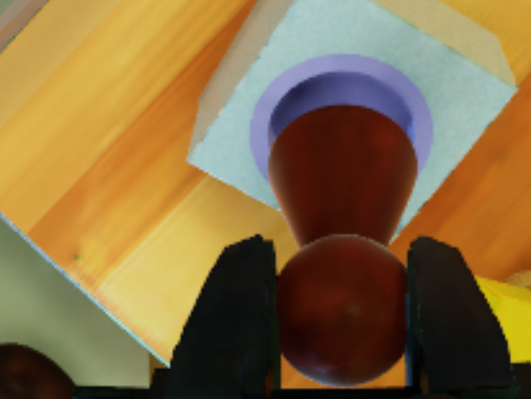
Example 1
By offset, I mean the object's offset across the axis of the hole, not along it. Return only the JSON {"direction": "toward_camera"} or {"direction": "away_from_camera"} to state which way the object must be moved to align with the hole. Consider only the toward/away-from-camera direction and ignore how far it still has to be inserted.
{"direction": "away_from_camera"}
